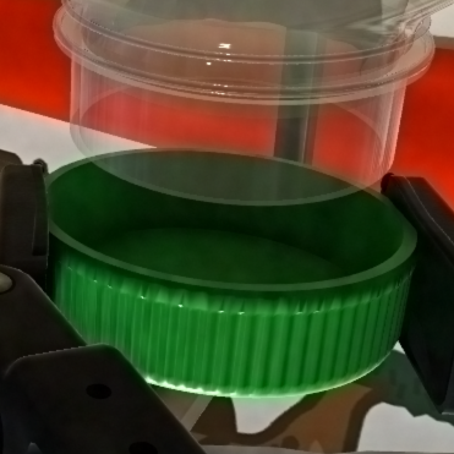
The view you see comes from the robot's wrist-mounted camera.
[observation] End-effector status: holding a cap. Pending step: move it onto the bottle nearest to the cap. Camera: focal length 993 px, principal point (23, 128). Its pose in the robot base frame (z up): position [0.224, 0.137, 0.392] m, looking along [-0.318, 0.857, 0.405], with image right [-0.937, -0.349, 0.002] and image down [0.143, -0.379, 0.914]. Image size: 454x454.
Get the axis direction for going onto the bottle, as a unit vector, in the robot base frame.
[0.00, 0.00, -1.00]

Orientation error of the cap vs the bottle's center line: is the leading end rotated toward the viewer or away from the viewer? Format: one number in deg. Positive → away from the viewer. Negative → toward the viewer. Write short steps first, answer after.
Leading end at (218, 206)
10 mm back along its center line: (213, 264)
If it were straight, that would be at (213, 261)
The difference has a component of 3.8 px toward the viewer
At about 3.23 px/mm, that's 3.8 / 3.23 = 1.2 mm
Its tail end leans asin(1.2 / 10) = 7° that way, so its leading end points away from the viewer
=> +7

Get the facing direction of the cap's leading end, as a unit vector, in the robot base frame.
[-0.07, 0.10, -0.99]

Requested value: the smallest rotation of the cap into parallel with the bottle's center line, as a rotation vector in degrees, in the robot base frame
[-6, -4, 0]

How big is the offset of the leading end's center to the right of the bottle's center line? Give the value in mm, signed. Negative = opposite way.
-0.4

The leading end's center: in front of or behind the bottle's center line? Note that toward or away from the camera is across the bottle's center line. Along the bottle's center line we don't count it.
in front

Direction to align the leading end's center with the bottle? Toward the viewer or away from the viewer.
away

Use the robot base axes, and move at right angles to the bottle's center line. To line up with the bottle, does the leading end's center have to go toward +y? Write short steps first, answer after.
Move to the right ≈ 0.4 mm, along [-0.84, -0.54, 0.00]
Move away from the viewer ≈ 6.2 mm, along [-0.54, 0.84, 0.00]
y: 0.4 × -0.54 + 6.2 × 0.84 = 5.0 mm
=> yes

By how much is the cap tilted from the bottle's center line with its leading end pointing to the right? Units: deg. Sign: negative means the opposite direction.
0
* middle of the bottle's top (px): (227, 132)
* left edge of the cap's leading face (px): (33, 187)
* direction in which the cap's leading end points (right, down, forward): [0.03, -0.95, -0.30]
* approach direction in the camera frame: [0.00, -0.91, -0.40]
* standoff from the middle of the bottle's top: 10.0 mm
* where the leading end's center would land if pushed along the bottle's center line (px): (223, 148)
